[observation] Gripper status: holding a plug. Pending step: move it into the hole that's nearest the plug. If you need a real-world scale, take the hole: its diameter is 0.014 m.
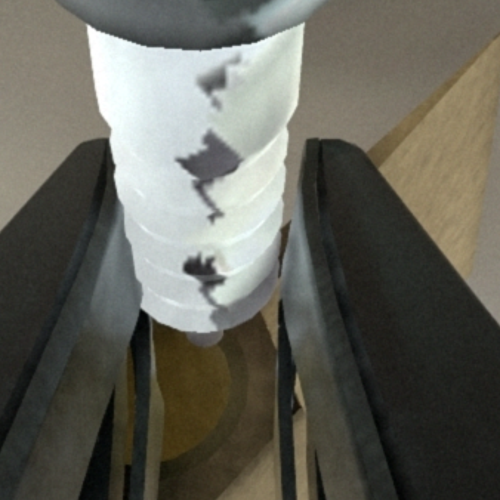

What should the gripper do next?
Tilt the plug's rear end 5 degrees left and 2 degrees farther from the camera, pivoting on its leading end. Move the plug 0.0057 m left. Then push it straight in.
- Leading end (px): (204, 330)
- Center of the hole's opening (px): (144, 385)
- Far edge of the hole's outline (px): (128, 315)
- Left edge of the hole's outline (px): (59, 407)
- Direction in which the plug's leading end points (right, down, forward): [-0.03, 0.57, 0.82]
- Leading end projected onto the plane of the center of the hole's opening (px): (211, 364)
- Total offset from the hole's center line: 0.0057 m
